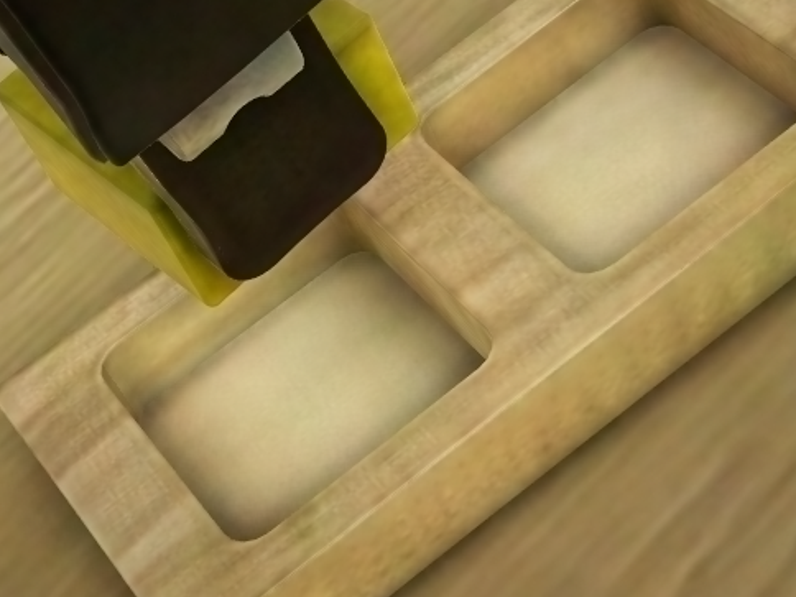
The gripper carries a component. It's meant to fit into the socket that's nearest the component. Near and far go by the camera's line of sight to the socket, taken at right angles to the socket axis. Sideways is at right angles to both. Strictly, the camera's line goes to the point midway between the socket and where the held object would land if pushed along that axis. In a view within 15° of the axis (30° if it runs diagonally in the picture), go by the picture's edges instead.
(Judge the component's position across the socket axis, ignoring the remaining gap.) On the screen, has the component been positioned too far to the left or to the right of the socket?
It has been positioned too far to the right.
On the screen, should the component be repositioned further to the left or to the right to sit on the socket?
It should be repositioned further to the left.
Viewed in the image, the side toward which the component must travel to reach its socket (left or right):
Left
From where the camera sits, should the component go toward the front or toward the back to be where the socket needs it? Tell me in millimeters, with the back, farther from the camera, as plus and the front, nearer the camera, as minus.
+3.4 mm
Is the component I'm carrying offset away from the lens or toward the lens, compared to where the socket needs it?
It's offset toward the lens.
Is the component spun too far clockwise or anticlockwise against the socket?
anticlockwise
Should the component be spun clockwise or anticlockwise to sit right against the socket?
clockwise
